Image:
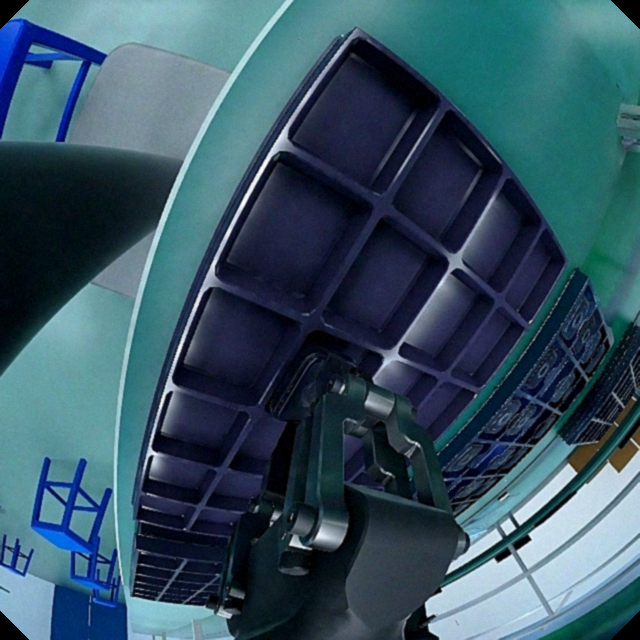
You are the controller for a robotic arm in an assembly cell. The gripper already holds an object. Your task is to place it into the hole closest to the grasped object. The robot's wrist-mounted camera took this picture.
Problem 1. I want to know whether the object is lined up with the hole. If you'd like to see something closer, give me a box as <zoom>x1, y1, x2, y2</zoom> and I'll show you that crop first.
<zoom>200, 260, 470, 530</zoom>
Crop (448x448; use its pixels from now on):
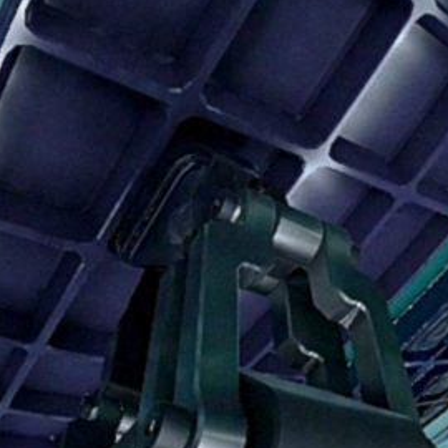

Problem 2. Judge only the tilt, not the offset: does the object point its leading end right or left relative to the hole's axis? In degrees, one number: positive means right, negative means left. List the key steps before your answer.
Leading end at (185, 206)
10 mm back along its center line: (195, 225)
If it were straight, that would be at (191, 225)
The difference has a component of 3.6 px right
At about 2.93 px/mm, that's 3.6 / 2.93 = 1.2 mm
Its tail end leans asin(1.2 / 10) = 7° that way, so its leading end points left
Answer: -7

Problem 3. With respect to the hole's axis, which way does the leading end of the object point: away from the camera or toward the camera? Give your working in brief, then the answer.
Leading end at (185, 206)
10 mm back along its center line: (195, 225)
If it were straight, that would be at (191, 225)
The difference has a component of 1.1 px away from the camera
At about 2.06 px/mm, that's 1.1 / 2.06 = 0.5 mm
Its tail end leans asin(0.5 / 10) = 3° that way, so its leading end points toward the camera
Answer: Toward

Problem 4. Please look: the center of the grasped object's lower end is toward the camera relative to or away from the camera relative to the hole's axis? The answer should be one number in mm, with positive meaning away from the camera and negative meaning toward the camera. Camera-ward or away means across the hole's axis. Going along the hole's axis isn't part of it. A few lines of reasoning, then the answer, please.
Leading end at (185, 206), hole at (206, 208)
Gap along the axis ≈ 6.7 mm
Pushed straight in, it lands at (181, 195)
Its miss has a component of 20.5 px toward the camera
Scale that way ≈ 1.97 px/mm
Offset = 20.5 / 1.97 = 10.4 mm
Answer: -10.4

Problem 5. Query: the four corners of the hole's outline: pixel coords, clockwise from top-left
(187, 110), (311, 160), (219, 279), (101, 251)

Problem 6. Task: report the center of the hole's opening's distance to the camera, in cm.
18.9 cm
